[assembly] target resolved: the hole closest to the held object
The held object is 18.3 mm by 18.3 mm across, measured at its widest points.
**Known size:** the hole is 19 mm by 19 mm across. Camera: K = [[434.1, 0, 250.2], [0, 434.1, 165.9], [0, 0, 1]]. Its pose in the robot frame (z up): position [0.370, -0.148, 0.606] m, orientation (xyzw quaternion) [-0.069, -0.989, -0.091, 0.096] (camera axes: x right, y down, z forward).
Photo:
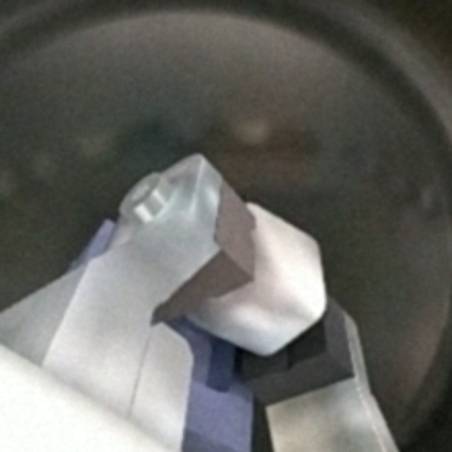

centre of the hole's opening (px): (197, 335)
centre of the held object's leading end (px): (227, 304)
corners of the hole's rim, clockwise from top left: (168, 280), (238, 318), (230, 397), (144, 357)
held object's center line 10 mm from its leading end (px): (258, 275)
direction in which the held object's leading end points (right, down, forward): [-0.58, 0.66, 0.48]
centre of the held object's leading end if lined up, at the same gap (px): (234, 300)
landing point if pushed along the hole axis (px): (189, 339)
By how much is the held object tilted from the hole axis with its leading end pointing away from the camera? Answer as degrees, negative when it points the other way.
2
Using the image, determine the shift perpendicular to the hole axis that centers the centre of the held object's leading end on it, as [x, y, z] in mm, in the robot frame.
[-1.6, 0.4, -1.5]
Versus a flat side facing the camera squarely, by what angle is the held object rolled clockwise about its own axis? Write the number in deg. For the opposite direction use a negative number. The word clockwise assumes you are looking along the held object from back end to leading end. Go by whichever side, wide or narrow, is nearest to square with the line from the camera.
-33
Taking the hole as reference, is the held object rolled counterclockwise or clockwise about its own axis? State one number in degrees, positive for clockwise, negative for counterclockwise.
-3
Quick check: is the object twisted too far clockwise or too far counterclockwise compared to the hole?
counterclockwise
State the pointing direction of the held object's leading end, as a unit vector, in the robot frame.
[0.58, 0.66, -0.47]
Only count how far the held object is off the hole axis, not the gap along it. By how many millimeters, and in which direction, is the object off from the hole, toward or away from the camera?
2.2 mm toward the camera
